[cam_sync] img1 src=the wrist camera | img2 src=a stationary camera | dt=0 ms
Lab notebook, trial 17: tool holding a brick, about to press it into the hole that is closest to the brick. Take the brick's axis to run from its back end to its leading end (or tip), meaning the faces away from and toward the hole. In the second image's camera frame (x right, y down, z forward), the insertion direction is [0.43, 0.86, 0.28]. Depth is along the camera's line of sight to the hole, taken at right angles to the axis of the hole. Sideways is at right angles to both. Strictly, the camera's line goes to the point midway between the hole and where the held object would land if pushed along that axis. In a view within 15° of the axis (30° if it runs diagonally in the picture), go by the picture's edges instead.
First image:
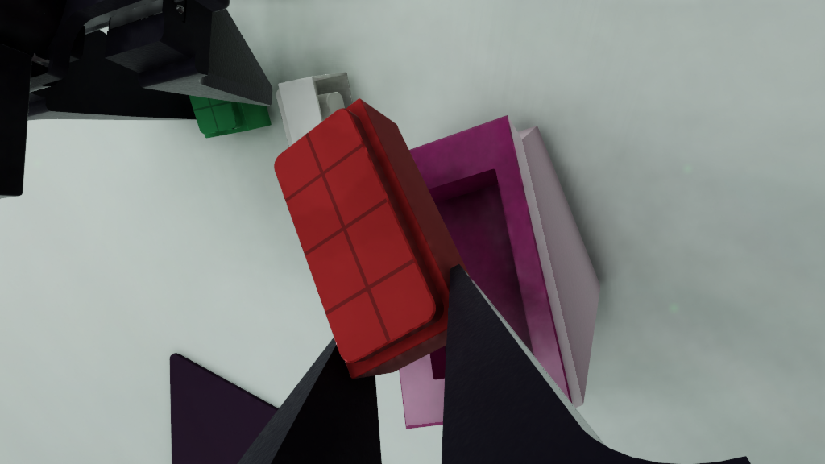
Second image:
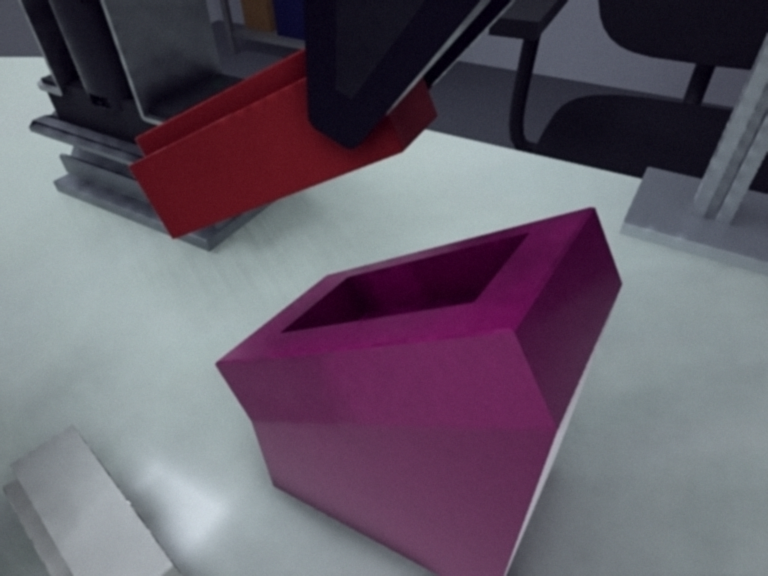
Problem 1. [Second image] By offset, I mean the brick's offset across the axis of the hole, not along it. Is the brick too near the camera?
Yes

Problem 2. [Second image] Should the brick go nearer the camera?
No

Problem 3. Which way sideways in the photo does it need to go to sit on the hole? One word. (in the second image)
right

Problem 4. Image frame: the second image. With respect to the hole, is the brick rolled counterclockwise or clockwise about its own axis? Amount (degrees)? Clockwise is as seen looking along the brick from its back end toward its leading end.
counterclockwise, 15 degrees

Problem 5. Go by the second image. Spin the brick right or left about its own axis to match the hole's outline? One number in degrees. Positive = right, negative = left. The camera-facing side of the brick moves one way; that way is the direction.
-15

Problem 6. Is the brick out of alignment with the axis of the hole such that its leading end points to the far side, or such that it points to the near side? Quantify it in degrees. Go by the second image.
far side, 5 degrees

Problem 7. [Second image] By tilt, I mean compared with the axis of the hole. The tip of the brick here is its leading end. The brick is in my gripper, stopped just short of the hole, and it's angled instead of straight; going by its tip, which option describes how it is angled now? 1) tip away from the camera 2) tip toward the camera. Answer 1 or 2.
1
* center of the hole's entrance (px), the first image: (465, 271)
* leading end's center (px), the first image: (393, 242)
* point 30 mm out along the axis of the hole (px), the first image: (429, 252)
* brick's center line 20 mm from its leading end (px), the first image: (353, 230)
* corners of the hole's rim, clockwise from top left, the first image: (407, 195), (495, 168), (535, 363), (433, 380)
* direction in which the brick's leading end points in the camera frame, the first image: [0.46, 0.16, 0.87]
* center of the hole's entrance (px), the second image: (395, 286)
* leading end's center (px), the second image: (303, 178)
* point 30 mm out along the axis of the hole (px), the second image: (343, 183)
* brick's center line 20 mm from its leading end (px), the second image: (263, 97)
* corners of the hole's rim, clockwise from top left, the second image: (279, 333), (347, 276), (530, 232), (473, 302)
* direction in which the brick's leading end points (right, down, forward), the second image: [0.40, 0.84, 0.36]
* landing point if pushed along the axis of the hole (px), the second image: (369, 303)
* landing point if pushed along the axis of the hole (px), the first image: (441, 265)
